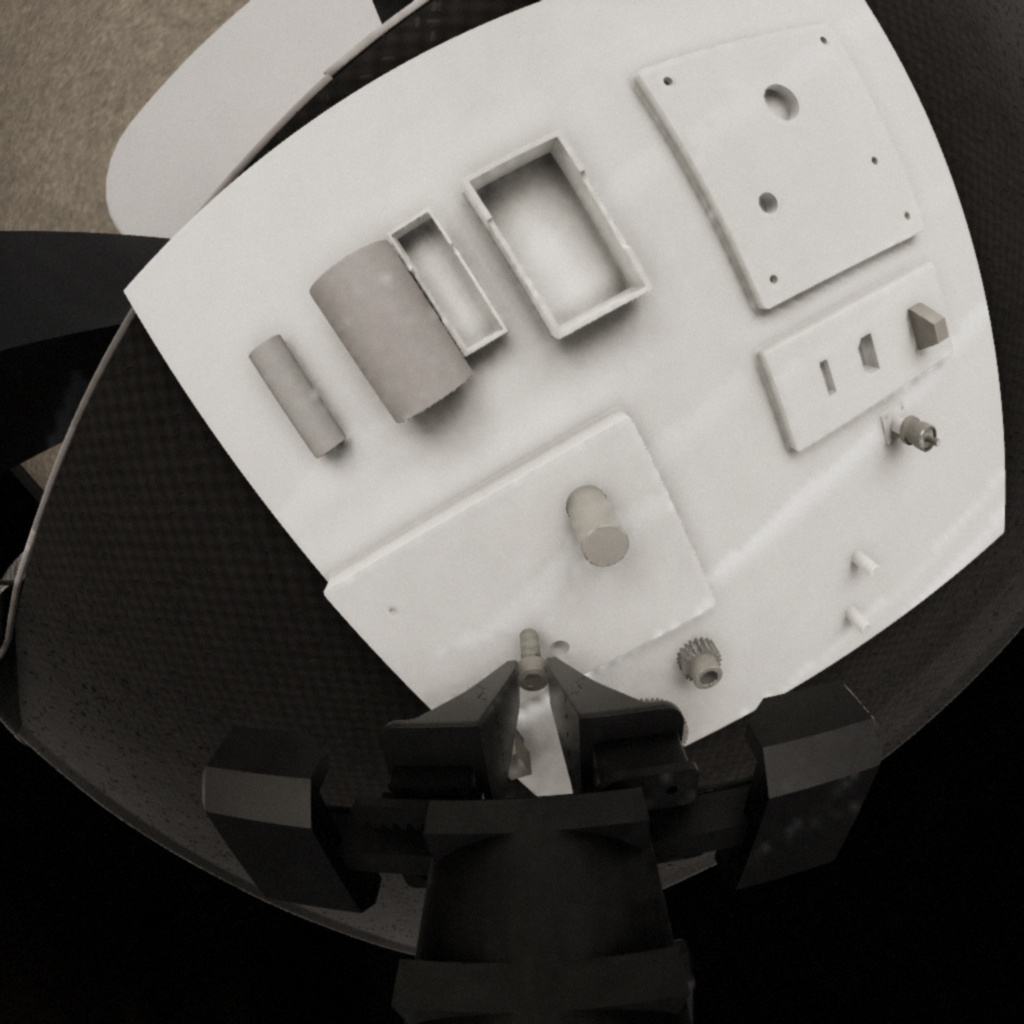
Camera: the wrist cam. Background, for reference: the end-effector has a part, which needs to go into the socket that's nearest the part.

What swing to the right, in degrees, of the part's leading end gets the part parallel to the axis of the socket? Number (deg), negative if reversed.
-1

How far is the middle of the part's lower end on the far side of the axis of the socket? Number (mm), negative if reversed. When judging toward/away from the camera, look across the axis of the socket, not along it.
-16.5

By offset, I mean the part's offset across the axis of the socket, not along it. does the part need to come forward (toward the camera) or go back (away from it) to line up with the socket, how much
back, 16.5 mm

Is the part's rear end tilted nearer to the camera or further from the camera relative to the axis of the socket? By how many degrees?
further, 1°

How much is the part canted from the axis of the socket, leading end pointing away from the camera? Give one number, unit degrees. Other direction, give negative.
-1

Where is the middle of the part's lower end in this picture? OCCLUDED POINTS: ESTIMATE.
(528, 635)

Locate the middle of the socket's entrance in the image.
(559, 648)

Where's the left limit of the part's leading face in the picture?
(519, 636)

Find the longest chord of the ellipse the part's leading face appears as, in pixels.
19 px

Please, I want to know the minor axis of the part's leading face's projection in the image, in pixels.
14 px

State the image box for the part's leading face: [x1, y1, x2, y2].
[519, 628, 538, 642]

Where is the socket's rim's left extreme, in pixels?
(550, 650)

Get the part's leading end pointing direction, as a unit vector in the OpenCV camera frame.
[-0.04, -0.42, 0.91]

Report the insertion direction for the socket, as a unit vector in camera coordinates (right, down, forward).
[-0.05, -0.41, 0.91]

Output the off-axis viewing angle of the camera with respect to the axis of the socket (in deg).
40°

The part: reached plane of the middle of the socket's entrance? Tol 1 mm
no

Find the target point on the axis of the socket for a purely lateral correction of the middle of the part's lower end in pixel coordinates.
(561, 658)

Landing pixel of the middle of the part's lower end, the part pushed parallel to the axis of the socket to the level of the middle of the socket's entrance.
(527, 625)

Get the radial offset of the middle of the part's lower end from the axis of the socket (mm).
20.9 mm
